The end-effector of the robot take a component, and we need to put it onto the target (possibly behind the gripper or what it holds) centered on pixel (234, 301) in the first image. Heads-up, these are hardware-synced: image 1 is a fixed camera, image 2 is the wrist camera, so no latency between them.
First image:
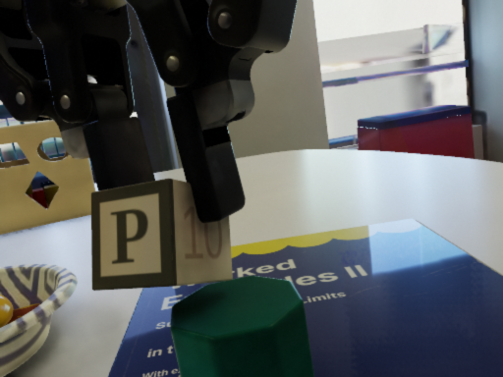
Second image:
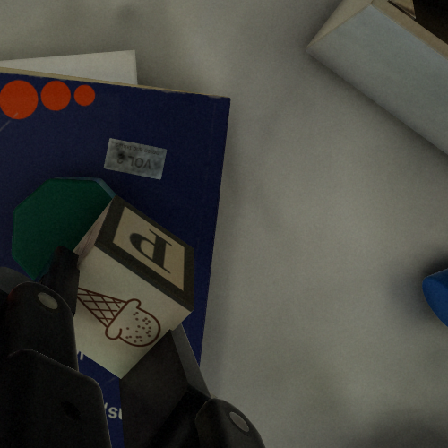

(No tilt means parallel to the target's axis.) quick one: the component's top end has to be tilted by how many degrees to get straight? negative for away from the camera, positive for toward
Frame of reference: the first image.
+20.8°
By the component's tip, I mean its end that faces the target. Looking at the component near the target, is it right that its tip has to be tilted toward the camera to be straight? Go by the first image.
No
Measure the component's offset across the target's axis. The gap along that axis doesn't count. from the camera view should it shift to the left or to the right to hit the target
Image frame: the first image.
to the right
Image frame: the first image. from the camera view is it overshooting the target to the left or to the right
to the left
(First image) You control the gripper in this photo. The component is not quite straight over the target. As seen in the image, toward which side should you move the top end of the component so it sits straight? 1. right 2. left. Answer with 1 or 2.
2
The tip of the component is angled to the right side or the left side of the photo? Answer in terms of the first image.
It is angled to the left side.
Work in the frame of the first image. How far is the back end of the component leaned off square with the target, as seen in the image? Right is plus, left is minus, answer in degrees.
7.9°
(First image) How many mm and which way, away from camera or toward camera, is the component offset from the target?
5 mm away from the camera.
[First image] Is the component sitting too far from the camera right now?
Yes
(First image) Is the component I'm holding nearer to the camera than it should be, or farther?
It's farther than it should be.
